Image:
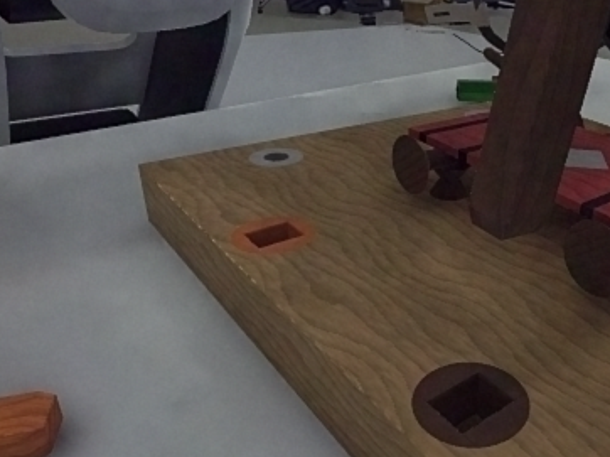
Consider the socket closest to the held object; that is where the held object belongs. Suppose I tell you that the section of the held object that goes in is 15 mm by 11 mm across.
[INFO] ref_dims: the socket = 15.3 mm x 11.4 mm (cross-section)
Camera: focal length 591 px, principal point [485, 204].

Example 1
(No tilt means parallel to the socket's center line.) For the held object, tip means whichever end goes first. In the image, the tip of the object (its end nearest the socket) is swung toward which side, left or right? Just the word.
left

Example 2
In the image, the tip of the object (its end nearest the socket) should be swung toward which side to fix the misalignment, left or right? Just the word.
right

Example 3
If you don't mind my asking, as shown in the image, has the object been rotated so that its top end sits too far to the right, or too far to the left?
Its top end sits 9° too far to the right.

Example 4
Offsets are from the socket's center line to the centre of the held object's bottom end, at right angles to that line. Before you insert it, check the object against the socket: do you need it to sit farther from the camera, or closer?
Closer

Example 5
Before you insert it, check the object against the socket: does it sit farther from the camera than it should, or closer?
Farther

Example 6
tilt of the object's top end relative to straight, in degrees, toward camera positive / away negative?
-4°

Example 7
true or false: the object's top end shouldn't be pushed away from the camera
true

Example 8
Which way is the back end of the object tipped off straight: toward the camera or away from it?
The back end is tipped away from the camera.

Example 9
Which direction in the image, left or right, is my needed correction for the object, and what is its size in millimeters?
Left, 4.5 mm

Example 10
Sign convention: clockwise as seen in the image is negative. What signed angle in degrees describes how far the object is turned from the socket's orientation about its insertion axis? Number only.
4
